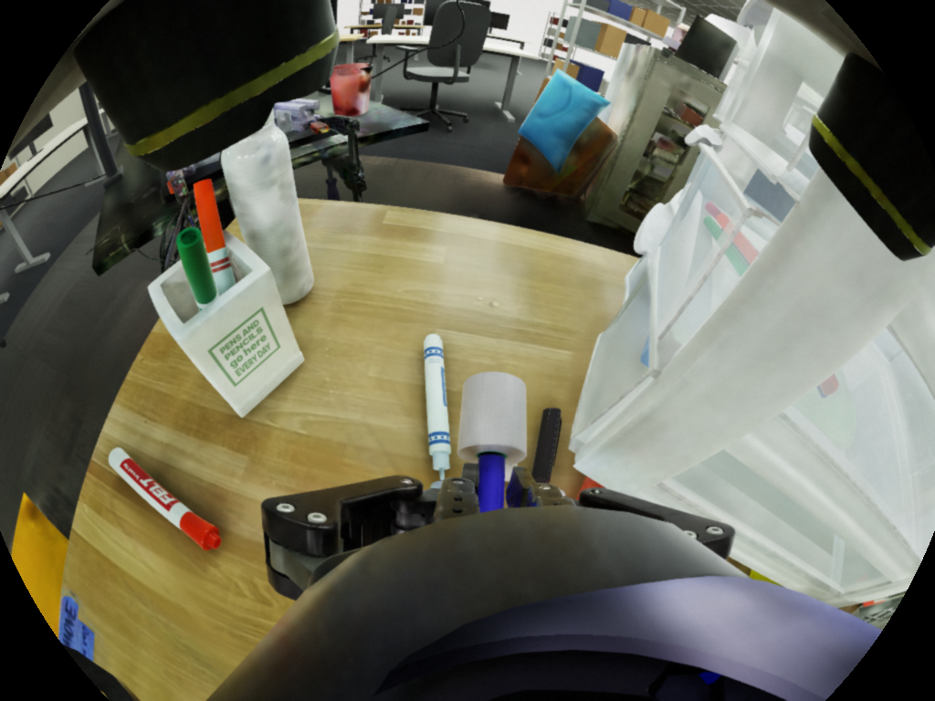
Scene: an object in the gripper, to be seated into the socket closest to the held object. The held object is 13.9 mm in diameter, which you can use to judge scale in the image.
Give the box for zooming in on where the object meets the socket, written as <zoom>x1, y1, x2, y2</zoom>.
<zoom>440, 420, 550, 530</zoom>
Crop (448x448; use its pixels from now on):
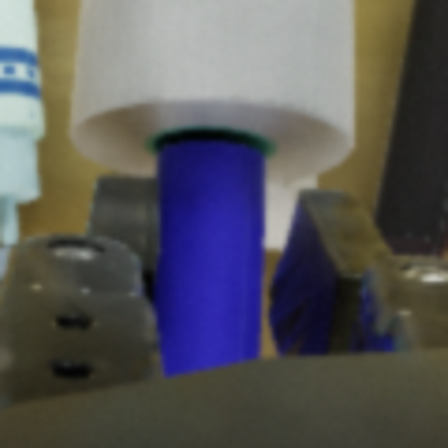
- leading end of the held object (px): x=211, y=157
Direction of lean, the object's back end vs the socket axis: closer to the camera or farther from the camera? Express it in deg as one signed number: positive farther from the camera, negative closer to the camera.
0.2
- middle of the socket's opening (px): x=210, y=147
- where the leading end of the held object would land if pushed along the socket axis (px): x=212, y=139
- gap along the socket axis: 2.4 mm
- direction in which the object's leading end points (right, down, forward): [0.07, -0.81, 0.58]
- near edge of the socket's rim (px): x=211, y=129
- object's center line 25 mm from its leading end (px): x=201, y=351
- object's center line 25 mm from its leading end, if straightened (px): x=201, y=351
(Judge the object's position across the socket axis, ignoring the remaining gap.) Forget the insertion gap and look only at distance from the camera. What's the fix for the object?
Move it away from the camera.
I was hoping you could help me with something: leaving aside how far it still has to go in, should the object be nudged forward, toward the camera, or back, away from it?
back
